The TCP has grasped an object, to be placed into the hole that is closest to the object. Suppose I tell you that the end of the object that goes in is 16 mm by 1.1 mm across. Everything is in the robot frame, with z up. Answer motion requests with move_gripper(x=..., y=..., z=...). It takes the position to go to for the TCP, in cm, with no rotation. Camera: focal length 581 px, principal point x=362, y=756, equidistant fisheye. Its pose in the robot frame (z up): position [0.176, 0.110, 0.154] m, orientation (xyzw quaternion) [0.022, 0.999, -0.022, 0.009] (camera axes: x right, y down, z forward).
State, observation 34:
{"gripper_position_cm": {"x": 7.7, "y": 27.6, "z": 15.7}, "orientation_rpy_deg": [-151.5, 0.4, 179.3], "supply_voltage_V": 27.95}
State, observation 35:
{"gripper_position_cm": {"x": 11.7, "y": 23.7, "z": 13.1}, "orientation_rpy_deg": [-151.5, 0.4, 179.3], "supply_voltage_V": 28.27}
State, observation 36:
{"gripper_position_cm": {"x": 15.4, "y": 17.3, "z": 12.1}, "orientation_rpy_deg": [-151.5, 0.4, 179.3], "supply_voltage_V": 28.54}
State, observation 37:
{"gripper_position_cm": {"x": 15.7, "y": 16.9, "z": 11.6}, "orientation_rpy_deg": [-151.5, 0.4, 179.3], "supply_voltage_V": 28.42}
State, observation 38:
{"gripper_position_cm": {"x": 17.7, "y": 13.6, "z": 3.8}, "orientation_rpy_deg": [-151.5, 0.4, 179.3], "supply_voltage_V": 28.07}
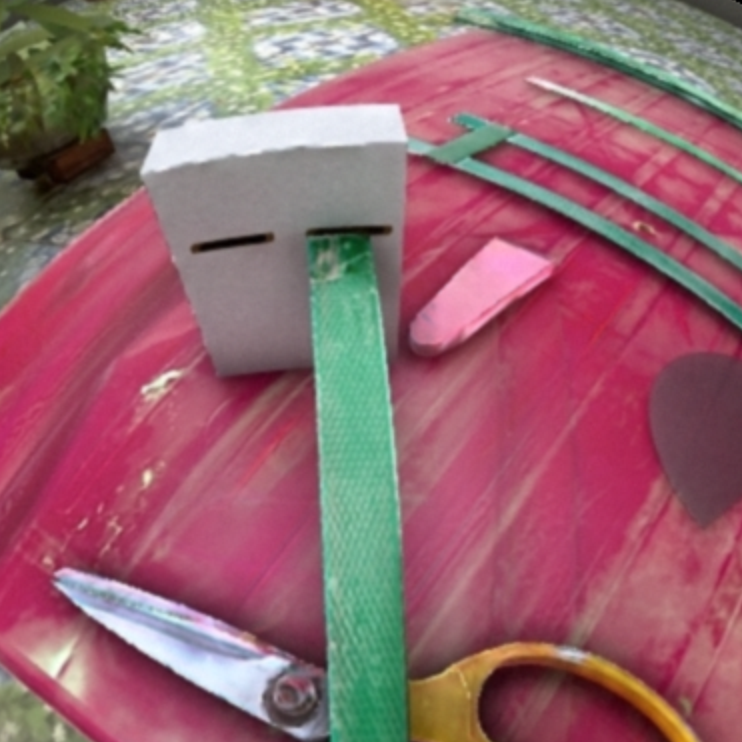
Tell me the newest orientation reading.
[-151.5, 0.4, 179.3]

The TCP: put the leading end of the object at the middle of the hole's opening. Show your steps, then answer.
Now at {"x": 17.7, "y": 13.6, "z": 3.8}
Move by {"x": -0.3, "y": -0.1, "z": 0.0}
x: 17.7 - 0.3 = 17.4
y: 13.6 - 0.1 = 13.5
z: 3.8 + 0.0 = 3.8
=> move_gripper(x=17.4, y=13.5, z=3.8)
